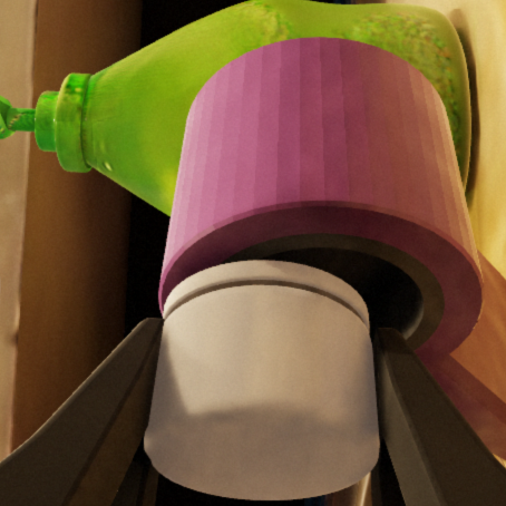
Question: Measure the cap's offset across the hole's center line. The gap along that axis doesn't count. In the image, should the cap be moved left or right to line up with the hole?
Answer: Right
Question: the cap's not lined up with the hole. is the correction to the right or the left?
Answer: to the right
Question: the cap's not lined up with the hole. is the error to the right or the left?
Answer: to the left
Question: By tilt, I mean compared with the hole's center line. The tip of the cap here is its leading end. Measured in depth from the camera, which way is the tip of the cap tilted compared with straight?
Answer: Toward the camera
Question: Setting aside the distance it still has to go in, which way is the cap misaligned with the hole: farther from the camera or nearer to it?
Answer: Nearer
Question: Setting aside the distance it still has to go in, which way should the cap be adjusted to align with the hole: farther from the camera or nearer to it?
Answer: Farther
